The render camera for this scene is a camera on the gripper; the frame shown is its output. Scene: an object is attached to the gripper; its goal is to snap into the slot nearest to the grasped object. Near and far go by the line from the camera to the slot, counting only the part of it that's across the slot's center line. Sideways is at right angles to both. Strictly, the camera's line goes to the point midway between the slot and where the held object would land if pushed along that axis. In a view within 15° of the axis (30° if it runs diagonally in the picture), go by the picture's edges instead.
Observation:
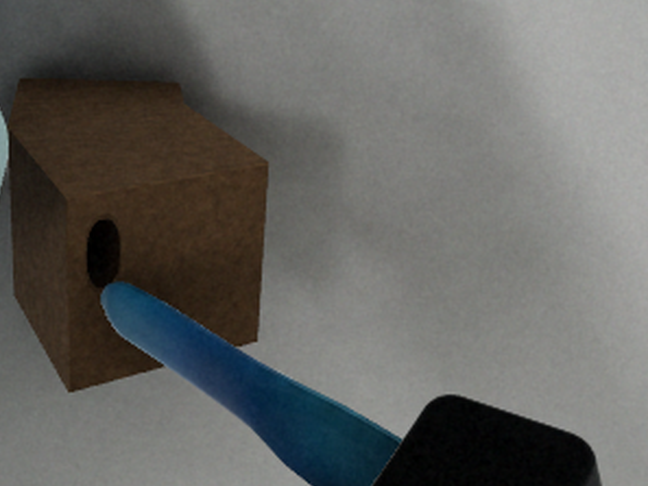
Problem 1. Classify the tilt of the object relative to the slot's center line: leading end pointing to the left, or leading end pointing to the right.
Left
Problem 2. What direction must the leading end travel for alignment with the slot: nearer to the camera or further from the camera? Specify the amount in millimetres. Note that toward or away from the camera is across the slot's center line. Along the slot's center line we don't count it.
3.7 mm nearer
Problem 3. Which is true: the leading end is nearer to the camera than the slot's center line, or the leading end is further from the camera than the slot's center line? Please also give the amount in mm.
3.7 mm further
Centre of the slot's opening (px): (103, 253)
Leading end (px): (105, 297)
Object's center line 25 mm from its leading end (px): (178, 344)
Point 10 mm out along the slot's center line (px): (121, 276)
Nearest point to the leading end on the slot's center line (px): (116, 269)
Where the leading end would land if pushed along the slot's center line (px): (92, 281)
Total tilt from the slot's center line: 12.8°
